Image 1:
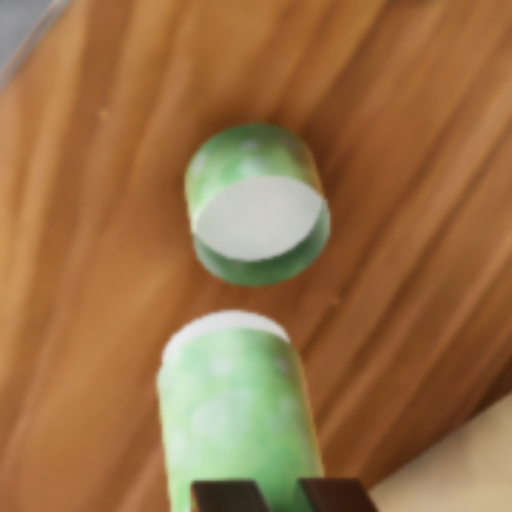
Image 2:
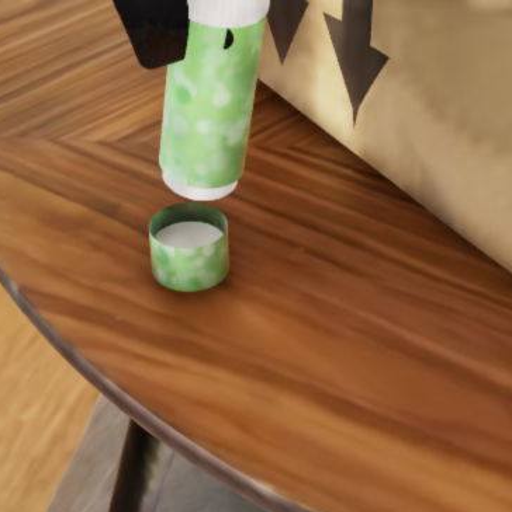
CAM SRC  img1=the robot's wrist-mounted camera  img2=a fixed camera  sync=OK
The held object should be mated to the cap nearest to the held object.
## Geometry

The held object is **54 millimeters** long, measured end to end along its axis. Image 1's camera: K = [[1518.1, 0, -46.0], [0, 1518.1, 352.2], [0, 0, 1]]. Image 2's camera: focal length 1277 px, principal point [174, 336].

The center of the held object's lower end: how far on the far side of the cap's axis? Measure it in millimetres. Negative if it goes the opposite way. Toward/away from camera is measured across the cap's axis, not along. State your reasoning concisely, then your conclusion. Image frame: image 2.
Image 2: leading end at [199, 181], cap at [189, 241]
Image 1: leading end at [225, 349], cap at [257, 212]
Let g be the gap along the axis, d the offset away from image 2's camera, and s the offset to the right in image 2
s ≈ 2.9 mm
In image 2 it looks 12.9 mm out along the axis: 0.8 g + 0.6 d = 12.9
In image 1 it looks -7.7 mm across the axis (right is positive): 1.0 d + 0.09 s = -7.7
Solving: g = 22.1 mm, d = -8.0 mm
Final answer: -8.0

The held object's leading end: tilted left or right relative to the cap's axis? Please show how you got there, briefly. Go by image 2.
Leading end at [199, 181]
30 mm back along its center line: [212, 59]
If it were straight, that would be at [193, 58]
The difference has a component of 19.3 px right
At about 4.98 px/mm, that's 19.3 / 4.98 = 3.9 mm
Its tail end leans asin(3.9 / 30) = 7° that way, so its leading end points left
Final answer: left

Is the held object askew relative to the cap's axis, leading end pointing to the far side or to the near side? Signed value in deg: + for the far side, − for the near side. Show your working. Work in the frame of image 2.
If it were straight, the held object would be seen about 55° from end-on
It's seen about 54° from end-on
Its tail end leans 55 - 54 = 1° to the near side, so its leading end points to the far side
Final answer: 1

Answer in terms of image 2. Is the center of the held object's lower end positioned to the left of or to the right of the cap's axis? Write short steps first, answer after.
Leading end at [199, 181], cap at [189, 241]
Gap along the axis ≈ 22.2 mm
Pushed straight on, it lands at [203, 261]
Its miss has a component of 12.8 px right
Scale that way ≈ 4.34 px/mm
Offset = 12.8 / 4.34 = 2.9 mm
Final answer: right

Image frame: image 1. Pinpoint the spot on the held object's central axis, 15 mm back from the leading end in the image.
[240, 441]

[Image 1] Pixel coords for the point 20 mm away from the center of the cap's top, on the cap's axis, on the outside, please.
[277, 304]

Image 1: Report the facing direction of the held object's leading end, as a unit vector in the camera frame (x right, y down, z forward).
[0.00, -0.74, 0.67]

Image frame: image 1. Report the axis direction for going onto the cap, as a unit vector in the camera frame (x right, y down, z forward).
[0.02, -0.65, 0.76]

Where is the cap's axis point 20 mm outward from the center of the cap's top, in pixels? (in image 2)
[185, 169]

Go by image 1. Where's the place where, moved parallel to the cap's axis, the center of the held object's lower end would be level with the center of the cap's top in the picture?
[206, 245]
